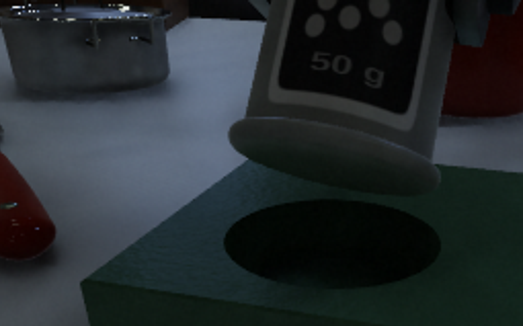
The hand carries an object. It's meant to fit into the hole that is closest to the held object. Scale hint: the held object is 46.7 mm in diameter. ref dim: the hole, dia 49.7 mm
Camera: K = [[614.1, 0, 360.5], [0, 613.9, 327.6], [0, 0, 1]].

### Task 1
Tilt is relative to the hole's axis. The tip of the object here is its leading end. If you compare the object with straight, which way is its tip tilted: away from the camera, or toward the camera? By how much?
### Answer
Toward the camera, 28 degrees
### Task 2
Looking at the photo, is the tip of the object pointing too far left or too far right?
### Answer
It's pointing too far left.
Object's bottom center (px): (333, 171)
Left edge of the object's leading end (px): (228, 148)
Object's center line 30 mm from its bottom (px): (361, 34)
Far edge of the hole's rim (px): (333, 199)
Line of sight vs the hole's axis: 66 degrees
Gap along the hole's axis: 15.3 mm
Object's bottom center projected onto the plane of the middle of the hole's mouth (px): (332, 236)
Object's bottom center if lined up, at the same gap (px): (334, 172)
